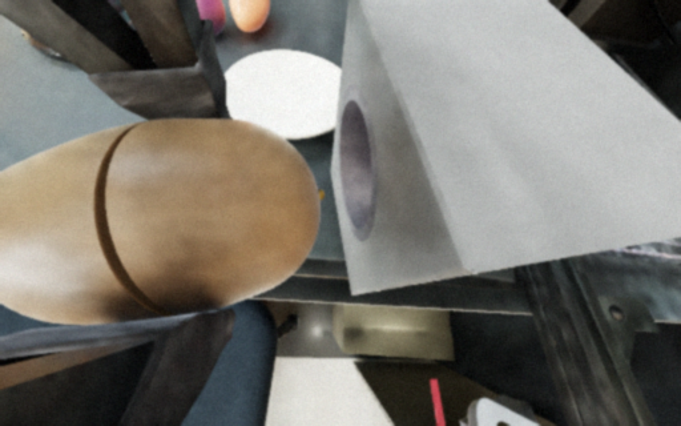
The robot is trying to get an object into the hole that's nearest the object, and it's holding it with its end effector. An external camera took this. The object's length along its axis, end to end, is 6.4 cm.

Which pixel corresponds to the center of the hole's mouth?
(351, 167)

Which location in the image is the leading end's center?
(324, 193)

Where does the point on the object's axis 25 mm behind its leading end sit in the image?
(228, 211)

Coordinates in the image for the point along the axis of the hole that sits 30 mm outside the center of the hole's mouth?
(271, 173)

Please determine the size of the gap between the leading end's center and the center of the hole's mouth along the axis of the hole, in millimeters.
13.5 mm

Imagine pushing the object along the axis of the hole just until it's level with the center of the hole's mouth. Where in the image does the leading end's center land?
(372, 189)

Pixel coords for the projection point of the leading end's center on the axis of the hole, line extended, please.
(316, 170)

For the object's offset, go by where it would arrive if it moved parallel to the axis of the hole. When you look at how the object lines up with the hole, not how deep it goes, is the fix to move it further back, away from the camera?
Yes

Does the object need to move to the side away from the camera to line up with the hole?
Yes

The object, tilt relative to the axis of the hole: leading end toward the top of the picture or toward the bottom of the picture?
up

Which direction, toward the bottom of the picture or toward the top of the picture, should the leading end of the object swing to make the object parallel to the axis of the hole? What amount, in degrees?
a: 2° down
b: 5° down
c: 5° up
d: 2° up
b

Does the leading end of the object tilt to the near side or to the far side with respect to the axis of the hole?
near side

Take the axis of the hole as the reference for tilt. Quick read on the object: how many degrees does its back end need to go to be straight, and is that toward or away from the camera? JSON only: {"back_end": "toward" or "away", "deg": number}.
{"back_end": "toward", "deg": 3}
